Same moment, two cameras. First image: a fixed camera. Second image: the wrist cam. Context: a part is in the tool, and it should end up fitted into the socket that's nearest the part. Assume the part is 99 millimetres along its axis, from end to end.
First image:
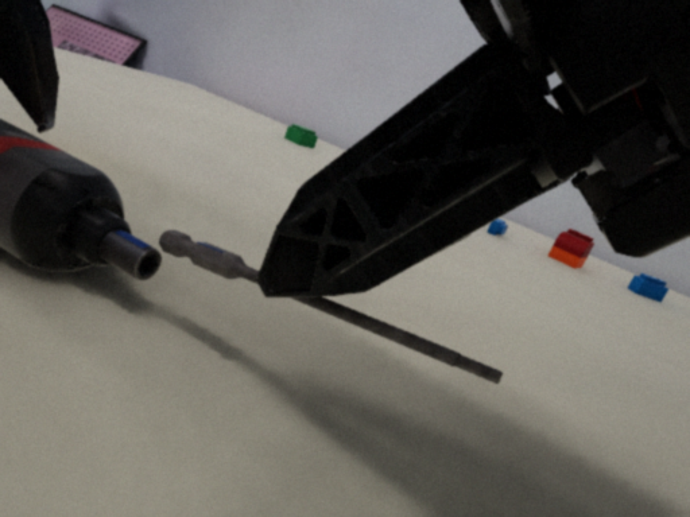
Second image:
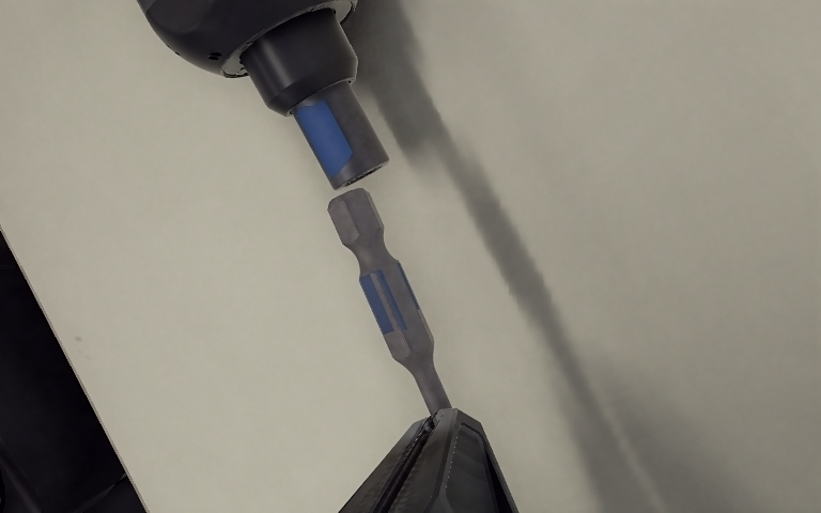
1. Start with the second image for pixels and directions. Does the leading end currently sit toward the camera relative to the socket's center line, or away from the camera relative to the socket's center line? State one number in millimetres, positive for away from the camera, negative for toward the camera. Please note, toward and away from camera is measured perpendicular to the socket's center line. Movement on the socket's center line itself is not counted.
-9
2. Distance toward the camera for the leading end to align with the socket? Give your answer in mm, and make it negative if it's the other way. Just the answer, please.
-9
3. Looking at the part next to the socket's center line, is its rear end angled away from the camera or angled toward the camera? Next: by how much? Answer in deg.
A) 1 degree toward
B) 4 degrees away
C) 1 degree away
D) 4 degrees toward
D
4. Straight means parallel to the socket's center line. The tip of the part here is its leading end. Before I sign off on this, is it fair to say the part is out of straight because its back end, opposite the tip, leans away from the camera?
No
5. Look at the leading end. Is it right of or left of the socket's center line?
Left
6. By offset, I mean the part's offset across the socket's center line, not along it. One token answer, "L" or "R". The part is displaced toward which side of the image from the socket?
L
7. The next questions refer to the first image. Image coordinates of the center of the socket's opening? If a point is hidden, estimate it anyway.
(148, 265)
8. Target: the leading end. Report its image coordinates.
(166, 239)
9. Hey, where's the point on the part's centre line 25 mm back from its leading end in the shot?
(233, 267)
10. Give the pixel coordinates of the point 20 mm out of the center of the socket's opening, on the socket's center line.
(200, 295)
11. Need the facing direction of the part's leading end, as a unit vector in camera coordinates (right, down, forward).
[-0.88, -0.32, 0.36]
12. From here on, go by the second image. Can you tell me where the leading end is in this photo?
(345, 194)
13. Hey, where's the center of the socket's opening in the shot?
(363, 176)
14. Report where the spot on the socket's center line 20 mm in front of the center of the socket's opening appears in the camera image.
(422, 285)
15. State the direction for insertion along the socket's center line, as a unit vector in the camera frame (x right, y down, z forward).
[-0.47, -0.88, -0.06]
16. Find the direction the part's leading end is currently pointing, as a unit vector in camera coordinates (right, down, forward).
[-0.40, -0.91, 0.01]
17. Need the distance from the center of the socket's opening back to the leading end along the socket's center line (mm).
2
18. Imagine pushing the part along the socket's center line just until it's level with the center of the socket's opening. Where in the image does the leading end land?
(340, 185)
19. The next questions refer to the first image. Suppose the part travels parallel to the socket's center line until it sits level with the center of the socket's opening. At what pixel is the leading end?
(162, 237)
